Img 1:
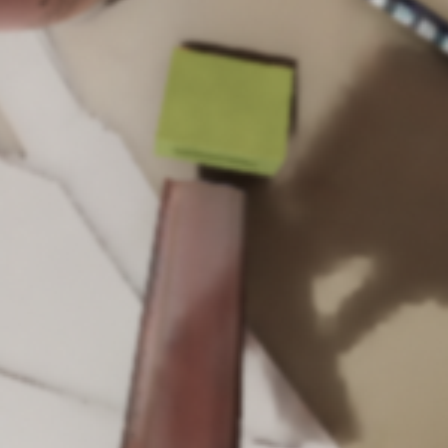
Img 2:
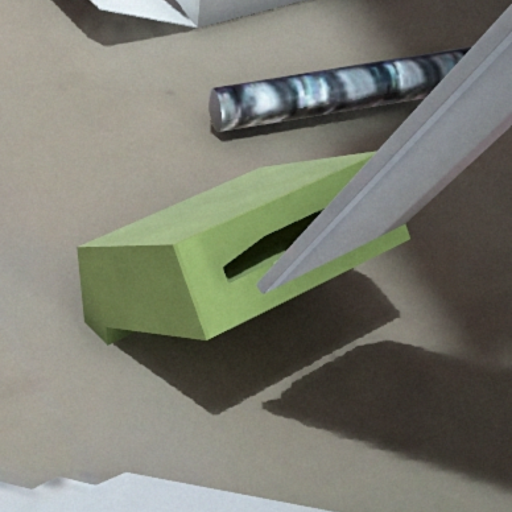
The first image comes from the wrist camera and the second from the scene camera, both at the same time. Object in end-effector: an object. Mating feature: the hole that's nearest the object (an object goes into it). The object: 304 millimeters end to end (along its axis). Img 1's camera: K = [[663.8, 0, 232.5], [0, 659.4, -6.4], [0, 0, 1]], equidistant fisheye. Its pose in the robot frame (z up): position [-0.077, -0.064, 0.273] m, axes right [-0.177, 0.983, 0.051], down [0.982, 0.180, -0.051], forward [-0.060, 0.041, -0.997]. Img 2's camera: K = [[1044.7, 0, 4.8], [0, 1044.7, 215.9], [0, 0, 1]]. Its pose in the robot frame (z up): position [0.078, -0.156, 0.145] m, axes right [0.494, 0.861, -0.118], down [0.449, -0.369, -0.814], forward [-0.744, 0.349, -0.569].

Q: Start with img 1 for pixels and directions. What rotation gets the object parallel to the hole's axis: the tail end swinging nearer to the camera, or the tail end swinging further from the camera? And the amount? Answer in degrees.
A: 27° further
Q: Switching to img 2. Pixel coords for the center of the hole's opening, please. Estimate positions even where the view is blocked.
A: (297, 235)
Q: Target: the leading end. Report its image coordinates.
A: (330, 250)
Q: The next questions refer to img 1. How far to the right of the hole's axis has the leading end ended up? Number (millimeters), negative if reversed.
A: -3
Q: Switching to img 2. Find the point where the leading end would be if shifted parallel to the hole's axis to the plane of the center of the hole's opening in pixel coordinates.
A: (290, 251)
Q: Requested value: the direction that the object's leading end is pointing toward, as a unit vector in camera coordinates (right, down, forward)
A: [-0.17, 0.47, 0.87]
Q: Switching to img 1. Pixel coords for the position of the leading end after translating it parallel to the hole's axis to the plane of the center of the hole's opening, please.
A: (210, 158)
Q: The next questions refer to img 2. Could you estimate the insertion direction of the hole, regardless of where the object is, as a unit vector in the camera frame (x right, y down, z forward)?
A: [-0.36, 0.04, 0.93]
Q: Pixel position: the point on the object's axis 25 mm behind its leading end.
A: (405, 174)
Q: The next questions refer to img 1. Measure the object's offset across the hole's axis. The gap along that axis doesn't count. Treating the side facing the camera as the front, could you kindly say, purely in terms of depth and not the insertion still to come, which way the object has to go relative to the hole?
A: Toward the front
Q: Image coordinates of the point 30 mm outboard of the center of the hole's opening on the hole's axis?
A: (206, 235)
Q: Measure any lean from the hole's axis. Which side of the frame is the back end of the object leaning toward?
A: Right
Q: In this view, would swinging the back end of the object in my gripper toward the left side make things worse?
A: No
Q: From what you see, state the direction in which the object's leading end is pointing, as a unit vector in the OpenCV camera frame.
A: [0.04, -0.47, 0.88]
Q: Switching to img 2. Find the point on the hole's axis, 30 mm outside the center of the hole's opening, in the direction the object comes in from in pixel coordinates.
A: (424, 230)
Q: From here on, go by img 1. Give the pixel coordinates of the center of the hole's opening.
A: (217, 157)
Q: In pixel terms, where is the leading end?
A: (206, 184)
